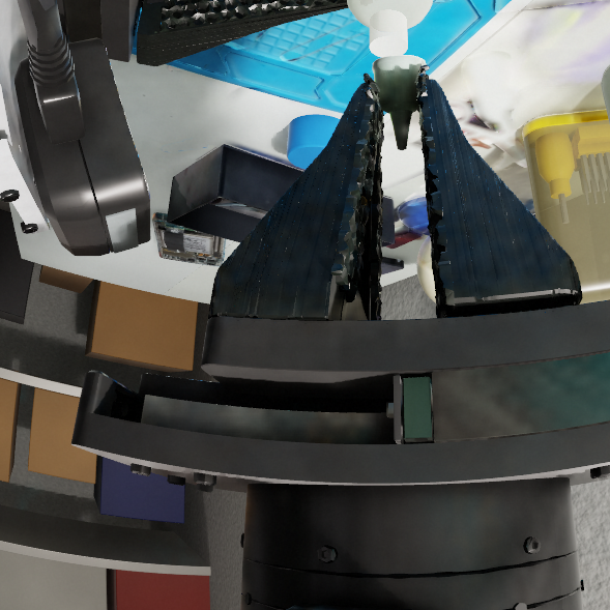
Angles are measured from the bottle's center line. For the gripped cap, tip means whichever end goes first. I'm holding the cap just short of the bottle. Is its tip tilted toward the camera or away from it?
Toward the camera.

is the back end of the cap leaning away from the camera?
yes

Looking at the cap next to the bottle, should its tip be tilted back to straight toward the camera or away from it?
Its tip should be tilted back away from the camera.

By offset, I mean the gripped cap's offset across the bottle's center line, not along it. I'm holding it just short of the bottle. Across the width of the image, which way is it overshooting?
To the right.
